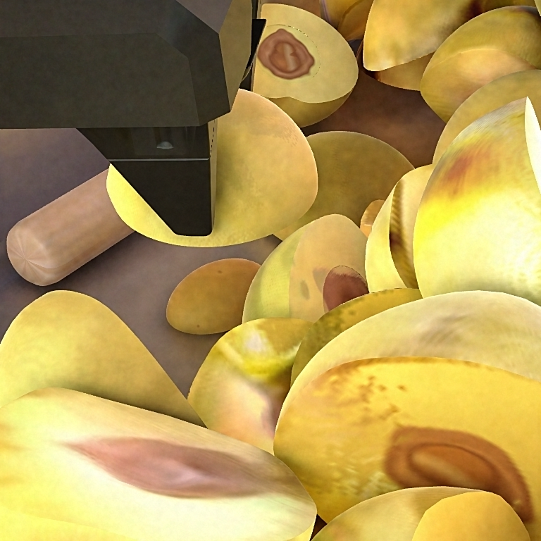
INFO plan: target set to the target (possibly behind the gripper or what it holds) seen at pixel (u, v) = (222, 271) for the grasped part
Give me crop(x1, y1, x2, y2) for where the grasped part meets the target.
crop(100, 40, 410, 350)
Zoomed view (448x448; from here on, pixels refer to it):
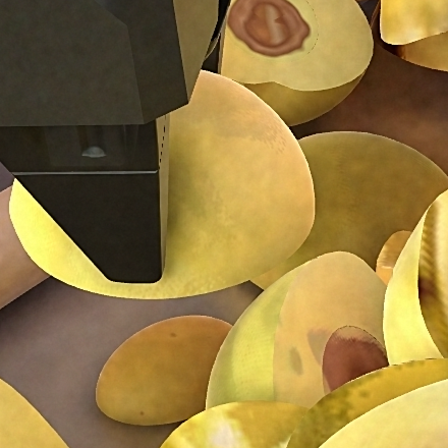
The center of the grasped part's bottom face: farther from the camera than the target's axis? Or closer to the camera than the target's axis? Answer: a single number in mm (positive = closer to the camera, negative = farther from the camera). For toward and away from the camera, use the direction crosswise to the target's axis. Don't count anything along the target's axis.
0.5
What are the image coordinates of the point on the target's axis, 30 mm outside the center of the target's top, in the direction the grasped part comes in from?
[179, 219]
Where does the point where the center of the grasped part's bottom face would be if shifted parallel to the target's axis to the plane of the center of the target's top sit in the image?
[163, 335]
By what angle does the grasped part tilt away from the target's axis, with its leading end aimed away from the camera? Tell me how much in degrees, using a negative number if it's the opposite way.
4
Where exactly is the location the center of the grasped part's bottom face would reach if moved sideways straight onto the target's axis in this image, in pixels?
[179, 209]
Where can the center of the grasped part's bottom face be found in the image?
[165, 210]
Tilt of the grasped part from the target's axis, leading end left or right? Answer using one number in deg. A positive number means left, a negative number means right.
4
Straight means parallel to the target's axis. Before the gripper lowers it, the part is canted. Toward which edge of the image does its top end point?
Right
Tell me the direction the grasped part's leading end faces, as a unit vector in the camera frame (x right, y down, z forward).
[-0.11, 0.78, 0.61]
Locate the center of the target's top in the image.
[177, 334]
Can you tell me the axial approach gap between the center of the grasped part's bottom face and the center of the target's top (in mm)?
32.4 mm
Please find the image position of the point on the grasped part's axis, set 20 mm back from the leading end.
[173, 131]
